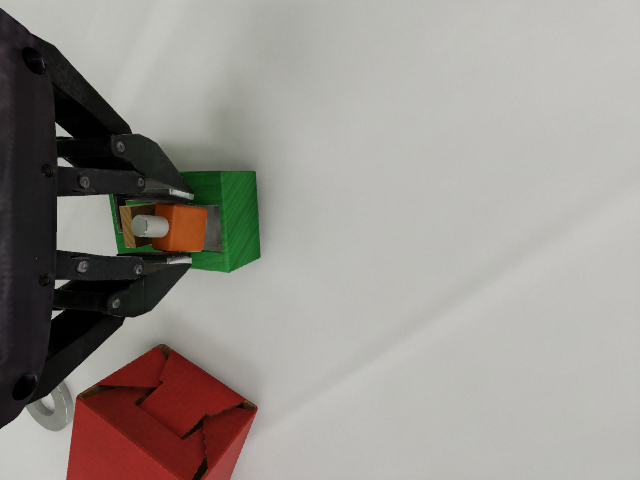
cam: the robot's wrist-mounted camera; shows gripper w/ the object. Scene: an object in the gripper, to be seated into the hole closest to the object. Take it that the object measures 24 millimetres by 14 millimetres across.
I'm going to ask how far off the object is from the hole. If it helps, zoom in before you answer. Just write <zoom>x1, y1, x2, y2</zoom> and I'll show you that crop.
<zoom>100, 180, 240, 320</zoom>
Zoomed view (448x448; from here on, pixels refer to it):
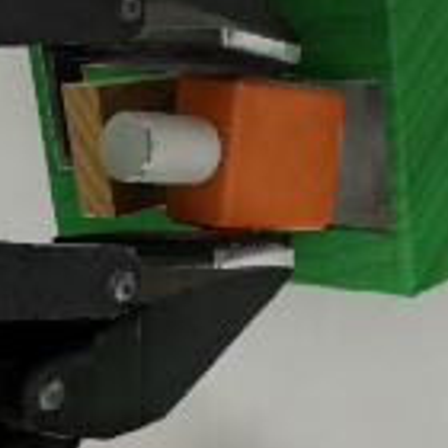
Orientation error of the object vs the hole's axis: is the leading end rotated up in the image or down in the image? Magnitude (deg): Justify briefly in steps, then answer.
Leading end at (312, 155)
30 mm back along its center line: (161, 148)
If it were straight, that would be at (166, 190)
The difference has a component of 41.9 px up in the image
At about 7.0 px/mm, that's 41.9 / 7.0 = 6.0 mm
Its tail end leans asin(6.0 / 30) = 12° that way, so its leading end points down in the image
Final answer: Down, 12°
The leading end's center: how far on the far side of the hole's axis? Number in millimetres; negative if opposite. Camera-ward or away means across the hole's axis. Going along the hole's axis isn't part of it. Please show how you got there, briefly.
Leading end at (312, 155), hole at (345, 155)
Gap along the axis ≈ 3.8 mm
Pushed straight in, it lands at (328, 151)
Its miss has a component of 16.0 px away from the camera
Scale that way ≈ 4.49 px/mm
Offset = 16.0 / 4.49 = 3.6 mm
Final answer: 3.6
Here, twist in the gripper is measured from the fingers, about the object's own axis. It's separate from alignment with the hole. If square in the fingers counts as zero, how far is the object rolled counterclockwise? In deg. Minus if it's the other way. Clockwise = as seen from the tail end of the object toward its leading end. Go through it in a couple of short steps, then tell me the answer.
Across its leading end, its midline runs from (305, 221) to (320, 89)
Square in the fingers, that would run from (310, 221) to (315, 89)
So it's rolled about 6° clockwise
Final answer: -6
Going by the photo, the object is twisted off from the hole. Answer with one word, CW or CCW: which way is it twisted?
CW
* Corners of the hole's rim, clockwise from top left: (300, 78), (378, 80), (391, 231), (315, 225)
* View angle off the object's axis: 43°
